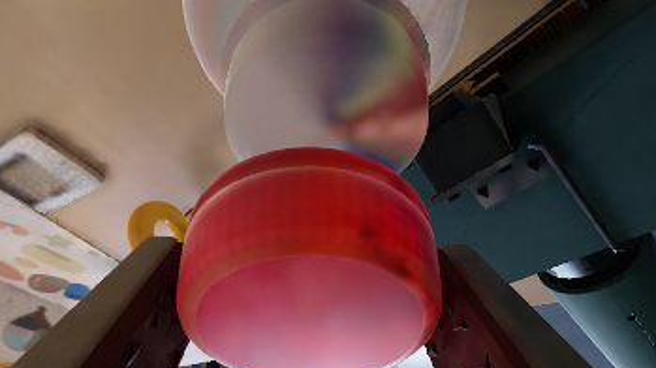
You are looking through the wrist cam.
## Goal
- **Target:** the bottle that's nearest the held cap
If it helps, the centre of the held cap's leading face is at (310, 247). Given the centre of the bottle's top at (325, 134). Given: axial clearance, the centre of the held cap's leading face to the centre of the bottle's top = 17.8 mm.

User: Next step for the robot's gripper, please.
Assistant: Tilt the held cap's back end 10 degrees to the far side, pivoting on its leading end. Move the held cap 0.28 cm right and 0.94 cm to the near side. Then push it straight on.
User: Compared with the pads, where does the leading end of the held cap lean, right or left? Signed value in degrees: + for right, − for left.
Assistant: 0
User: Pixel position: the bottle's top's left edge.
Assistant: (224, 135)
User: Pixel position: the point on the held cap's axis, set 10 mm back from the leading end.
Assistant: (309, 292)
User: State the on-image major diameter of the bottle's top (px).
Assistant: 206 px
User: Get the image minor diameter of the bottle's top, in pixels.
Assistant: 165 px
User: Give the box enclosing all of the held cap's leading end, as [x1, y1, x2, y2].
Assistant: [189, 145, 429, 313]
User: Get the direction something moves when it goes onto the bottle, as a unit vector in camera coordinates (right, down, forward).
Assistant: [0.00, -0.86, 0.51]
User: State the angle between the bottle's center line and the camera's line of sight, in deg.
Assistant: 41 degrees
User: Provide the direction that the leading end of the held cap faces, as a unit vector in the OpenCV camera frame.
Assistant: [0.00, -0.76, 0.65]
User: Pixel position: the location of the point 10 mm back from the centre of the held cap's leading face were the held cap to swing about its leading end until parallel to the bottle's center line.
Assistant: (309, 298)
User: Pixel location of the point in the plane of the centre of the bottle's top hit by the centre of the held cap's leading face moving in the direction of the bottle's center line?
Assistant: (310, 172)
